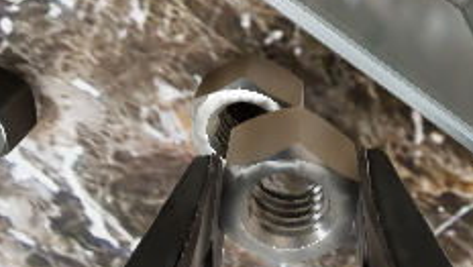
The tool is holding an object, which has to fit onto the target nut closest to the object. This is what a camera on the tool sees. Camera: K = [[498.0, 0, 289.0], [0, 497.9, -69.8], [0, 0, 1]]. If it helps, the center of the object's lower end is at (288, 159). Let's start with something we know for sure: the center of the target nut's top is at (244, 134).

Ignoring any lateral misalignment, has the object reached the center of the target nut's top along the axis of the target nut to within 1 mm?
no
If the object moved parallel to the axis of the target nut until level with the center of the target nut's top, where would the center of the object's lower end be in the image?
(293, 132)
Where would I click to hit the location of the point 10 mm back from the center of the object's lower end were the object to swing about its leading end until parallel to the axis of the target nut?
(282, 200)
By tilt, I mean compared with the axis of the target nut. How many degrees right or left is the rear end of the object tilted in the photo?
6° right.
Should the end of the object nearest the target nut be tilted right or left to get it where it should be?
right
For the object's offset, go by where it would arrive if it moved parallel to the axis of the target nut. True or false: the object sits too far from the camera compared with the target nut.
False
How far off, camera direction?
3.6 mm too close to the camera.
